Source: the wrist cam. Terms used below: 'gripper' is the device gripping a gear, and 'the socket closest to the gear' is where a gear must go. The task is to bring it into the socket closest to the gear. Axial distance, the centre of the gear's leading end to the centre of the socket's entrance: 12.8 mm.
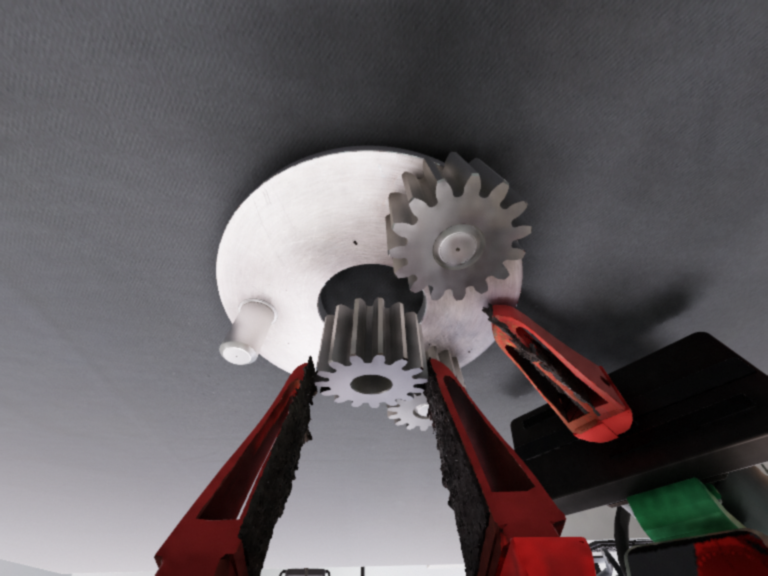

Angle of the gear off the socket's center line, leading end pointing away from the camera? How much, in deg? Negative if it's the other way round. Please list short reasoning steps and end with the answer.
If it were straight, the gear would be seen about 46° from end-on
It's seen about 53° from end-on
Its tail end leans 53 - 46 = 7° away from the camera, so its leading end points toward the camera
=> -7

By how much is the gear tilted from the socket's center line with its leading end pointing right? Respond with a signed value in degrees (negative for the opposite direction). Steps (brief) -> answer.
Leading end at [372, 330]
20 mm back along its center line: [371, 372]
If it were straight, that would be at [372, 368]
The difference has a component of 0.4 px left
At about 2.62 px/mm, that's 0.4 / 2.62 = 0.2 mm
Its tail end leans asin(0.2 / 20) = 1° that way, so its leading end points right
=> 1
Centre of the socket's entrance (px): [372, 309]
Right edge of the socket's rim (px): [425, 310]
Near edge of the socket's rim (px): [373, 264]
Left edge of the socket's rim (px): [318, 309]
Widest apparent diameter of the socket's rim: 107 px
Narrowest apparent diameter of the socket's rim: 80 px
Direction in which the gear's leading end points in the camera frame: [-0.01, -0.70, 0.71]
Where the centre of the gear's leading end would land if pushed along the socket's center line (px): [372, 310]
